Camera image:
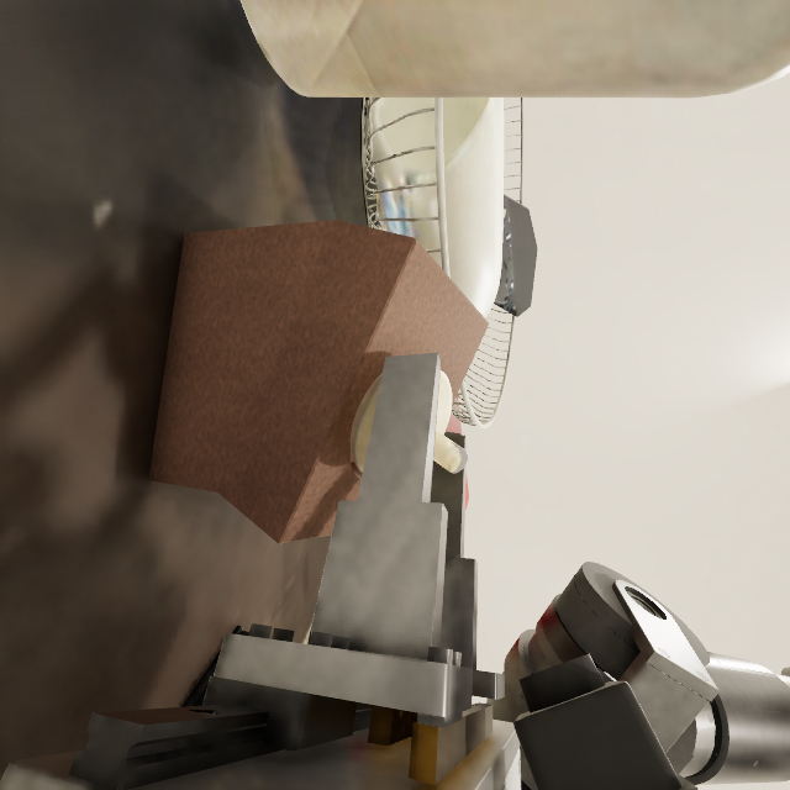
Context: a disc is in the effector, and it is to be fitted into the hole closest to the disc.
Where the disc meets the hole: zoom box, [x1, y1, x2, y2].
[220, 260, 490, 530]
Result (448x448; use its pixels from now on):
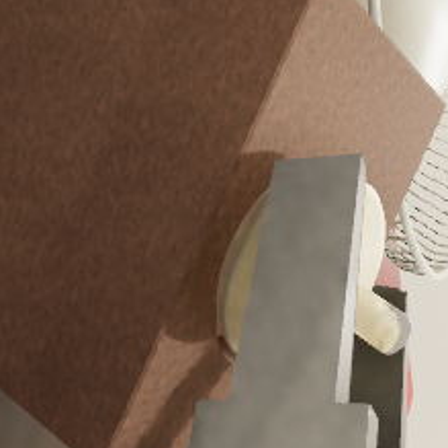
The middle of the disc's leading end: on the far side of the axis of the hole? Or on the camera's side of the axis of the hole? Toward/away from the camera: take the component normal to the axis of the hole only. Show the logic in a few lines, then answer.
Leading end at (283, 260), hole at (279, 281)
Gap along the axis ≈ 8.9 mm
Pushed straight in, it lands at (250, 243)
Its miss has a component of 43.5 px towards the camera
Scale that way ≈ 2.31 px/mm
Offset = 43.5 / 2.31 = 18.8 mm
=> Camera's side
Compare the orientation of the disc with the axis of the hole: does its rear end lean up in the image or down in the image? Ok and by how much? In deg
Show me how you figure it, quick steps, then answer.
Leading end at (283, 260)
20 mm back along its center line: (365, 300)
If it were straight, that would be at (365, 302)
The difference has a component of 1.8 px up in the image
At about 5.34 px/mm, that's 1.8 / 5.34 = 0.3 mm
Its rear end leans asin(0.3 / 20) = 1° that way, so its leading end points down in the image
=> Up, 1°
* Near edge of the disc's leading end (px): (232, 232)
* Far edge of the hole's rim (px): (314, 299)
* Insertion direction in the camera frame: [-0.78, -0.37, 0.50]
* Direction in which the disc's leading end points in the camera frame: [-0.78, -0.35, 0.51]
